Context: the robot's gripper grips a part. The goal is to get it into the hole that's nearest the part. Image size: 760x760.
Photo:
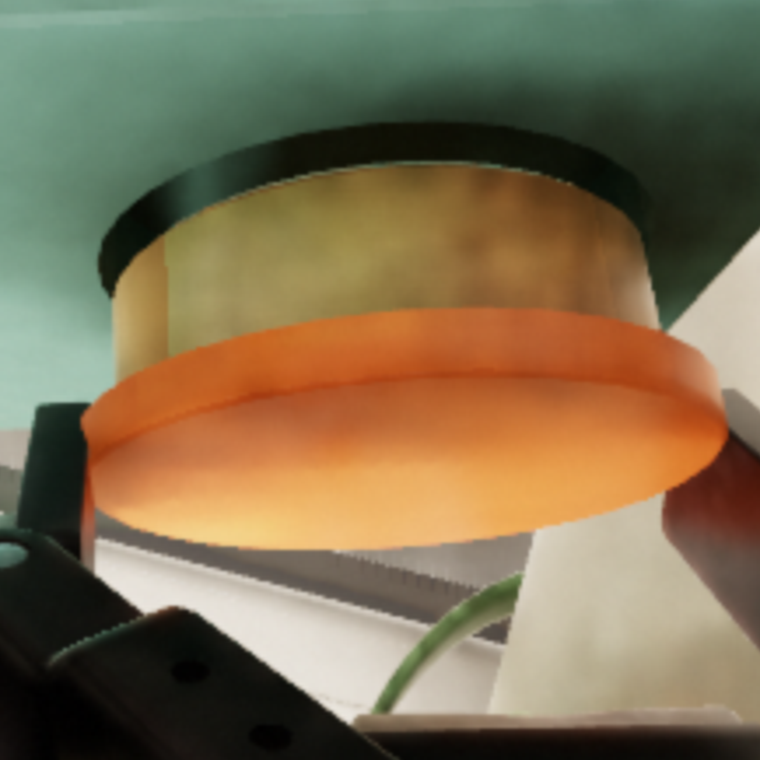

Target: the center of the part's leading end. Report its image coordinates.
[368, 284]
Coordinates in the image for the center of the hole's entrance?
[366, 266]
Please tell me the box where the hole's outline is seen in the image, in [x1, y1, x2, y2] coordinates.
[98, 122, 654, 361]
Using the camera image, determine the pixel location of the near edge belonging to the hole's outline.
[353, 125]
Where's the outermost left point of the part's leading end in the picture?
[122, 310]
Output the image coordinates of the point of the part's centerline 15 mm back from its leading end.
[379, 389]
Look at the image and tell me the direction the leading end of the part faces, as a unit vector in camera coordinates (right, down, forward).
[-0.02, -0.92, 0.39]
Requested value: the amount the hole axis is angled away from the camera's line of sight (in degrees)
65
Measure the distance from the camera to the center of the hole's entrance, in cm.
16.3 cm
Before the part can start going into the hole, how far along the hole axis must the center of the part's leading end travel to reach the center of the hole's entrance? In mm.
1.0 mm
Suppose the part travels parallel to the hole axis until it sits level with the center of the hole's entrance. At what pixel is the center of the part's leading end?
[367, 277]
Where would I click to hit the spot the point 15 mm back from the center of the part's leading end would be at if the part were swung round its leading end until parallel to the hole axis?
[377, 390]
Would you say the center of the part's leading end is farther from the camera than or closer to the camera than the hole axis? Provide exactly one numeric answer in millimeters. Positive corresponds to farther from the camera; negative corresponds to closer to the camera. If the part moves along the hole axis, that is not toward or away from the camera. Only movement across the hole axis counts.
3.7
